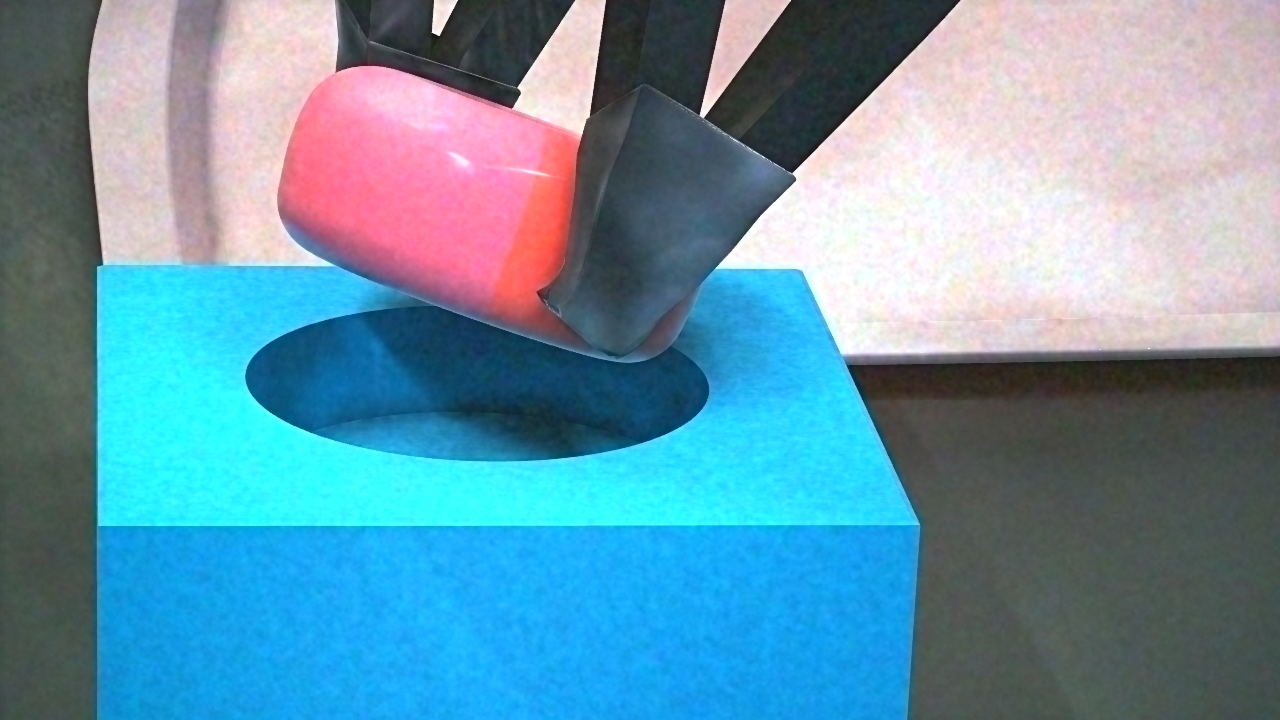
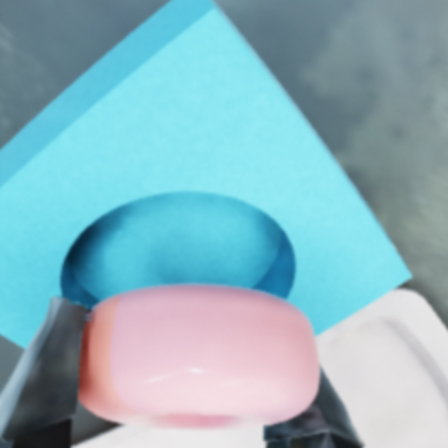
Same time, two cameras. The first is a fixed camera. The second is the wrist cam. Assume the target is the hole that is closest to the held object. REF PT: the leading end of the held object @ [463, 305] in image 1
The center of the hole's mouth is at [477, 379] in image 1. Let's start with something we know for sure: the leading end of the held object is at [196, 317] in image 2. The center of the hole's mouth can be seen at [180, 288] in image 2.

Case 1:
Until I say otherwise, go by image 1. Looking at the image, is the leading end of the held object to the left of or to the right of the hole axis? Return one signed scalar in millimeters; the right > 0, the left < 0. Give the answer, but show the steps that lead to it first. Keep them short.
Leading end at [463, 305], hole at [477, 379]
Gap along the axis ≈ 9.7 mm
Pushed straight in, it lands at [461, 373]
Its miss has a component of 16.5 px to the left
Scale that way ≈ 7.42 px/mm
Offset = 16.5 / 7.42 = 2.2 mm
Answer: -2.2
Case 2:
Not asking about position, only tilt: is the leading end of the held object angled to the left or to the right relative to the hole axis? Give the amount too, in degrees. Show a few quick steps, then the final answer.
Leading end at [463, 305]
20 mm back along its center line: [513, 165]
If it were straight, that would be at [468, 162]
The difference has a component of 45.7 px to the right
At about 7.49 px/mm, that's 45.7 / 7.49 = 6.1 mm
Its tail end leans asin(6.1 / 20) = 18° that way, so its leading end points to the left
Answer: 18° left
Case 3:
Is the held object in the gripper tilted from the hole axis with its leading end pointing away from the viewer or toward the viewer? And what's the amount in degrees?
15° toward
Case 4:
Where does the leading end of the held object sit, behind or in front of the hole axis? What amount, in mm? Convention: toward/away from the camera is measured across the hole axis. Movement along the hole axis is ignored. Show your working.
Image 1: leading end at [463, 305], hole at [477, 379]
Image 2: leading end at [196, 317], hole at [180, 288]
Let g be the gap along the axis, d the offset away from image 1's camera, and s the offset to the right in image 1
s ≈ -2.2 mm
In image 1 it looks 10.0 mm out along the axis: 0.94 g + 0.34 d = 10.0
In image 2 it looks 3.1 mm across the axis (right is positive): 0.49 d - 0.87 s = 3.1
Solving: g = 9.8 mm, d = 2.4 mm
Answer: 2.4 mm behind
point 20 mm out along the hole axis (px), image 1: [482, 238]
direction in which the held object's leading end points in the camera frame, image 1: [-0.34, 0.94, 0.06]
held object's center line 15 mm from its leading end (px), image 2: [195, 375]
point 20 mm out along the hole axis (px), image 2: [188, 348]
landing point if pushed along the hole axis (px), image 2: [191, 289]
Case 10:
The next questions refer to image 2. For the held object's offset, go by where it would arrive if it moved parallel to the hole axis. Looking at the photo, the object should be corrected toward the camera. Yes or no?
Yes
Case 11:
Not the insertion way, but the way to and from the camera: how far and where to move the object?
1.0 mm closer to the camera
